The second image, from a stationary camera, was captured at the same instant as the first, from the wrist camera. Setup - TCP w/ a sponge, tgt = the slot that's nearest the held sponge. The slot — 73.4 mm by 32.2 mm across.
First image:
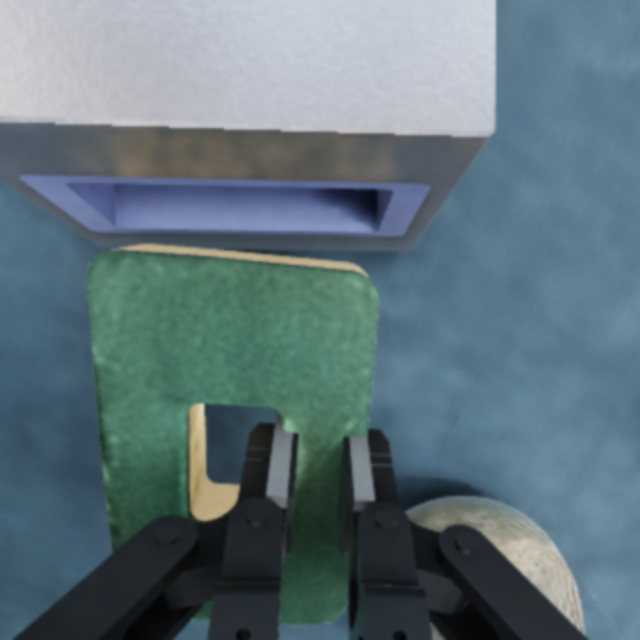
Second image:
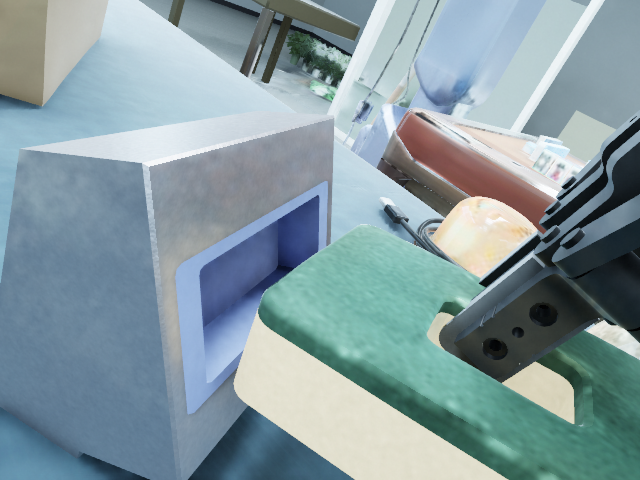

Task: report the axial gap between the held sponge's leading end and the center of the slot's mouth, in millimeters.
10.4 mm

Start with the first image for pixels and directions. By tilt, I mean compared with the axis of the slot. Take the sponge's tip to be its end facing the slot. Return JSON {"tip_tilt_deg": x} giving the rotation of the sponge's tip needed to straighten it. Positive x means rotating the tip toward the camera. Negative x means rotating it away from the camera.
{"tip_tilt_deg": -18}

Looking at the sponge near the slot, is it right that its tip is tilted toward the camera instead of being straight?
Yes

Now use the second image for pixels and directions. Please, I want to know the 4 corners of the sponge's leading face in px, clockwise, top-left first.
(256,290), (361,220), (334,288), (228,382)

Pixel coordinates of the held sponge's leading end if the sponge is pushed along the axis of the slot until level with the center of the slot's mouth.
(273,282)

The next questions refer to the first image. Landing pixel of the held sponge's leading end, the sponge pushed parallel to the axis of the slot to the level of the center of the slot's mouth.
(244,215)

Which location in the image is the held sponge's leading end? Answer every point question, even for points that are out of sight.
(245,256)

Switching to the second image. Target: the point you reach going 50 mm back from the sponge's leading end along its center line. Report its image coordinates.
(459,378)

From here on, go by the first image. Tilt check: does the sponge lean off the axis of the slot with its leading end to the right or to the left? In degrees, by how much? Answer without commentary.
right, 2°

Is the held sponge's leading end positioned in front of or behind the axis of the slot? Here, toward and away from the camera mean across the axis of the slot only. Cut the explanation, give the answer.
behind

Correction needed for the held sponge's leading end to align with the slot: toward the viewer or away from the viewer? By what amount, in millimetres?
toward, 3.4 mm

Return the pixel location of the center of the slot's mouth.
(242,210)

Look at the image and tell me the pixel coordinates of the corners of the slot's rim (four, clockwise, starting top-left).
(61,182), (394,189), (377,232), (117,228)

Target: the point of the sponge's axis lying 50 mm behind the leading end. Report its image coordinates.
(242,431)

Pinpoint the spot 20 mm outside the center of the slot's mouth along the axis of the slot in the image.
(244,290)

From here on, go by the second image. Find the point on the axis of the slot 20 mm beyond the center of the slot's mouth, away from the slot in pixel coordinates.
(335,284)

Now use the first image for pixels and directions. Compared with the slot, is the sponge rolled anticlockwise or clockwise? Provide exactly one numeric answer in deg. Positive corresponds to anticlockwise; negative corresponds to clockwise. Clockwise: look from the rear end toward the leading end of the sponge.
-1

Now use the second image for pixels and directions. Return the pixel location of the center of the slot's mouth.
(273,272)

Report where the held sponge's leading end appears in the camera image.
(304,289)
